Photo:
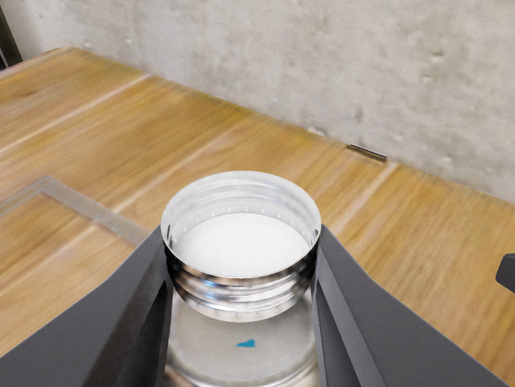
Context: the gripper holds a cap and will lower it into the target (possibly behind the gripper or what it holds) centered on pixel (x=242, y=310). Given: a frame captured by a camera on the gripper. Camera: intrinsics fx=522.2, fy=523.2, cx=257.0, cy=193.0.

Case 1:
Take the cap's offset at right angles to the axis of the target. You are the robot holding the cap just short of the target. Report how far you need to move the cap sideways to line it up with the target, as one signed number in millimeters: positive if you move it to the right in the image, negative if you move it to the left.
-0.6 mm
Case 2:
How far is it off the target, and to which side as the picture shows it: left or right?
0.6 mm to the right
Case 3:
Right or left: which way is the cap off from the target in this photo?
It's off to the right.
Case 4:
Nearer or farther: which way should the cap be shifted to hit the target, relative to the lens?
Farther
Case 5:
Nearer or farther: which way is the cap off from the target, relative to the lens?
Nearer
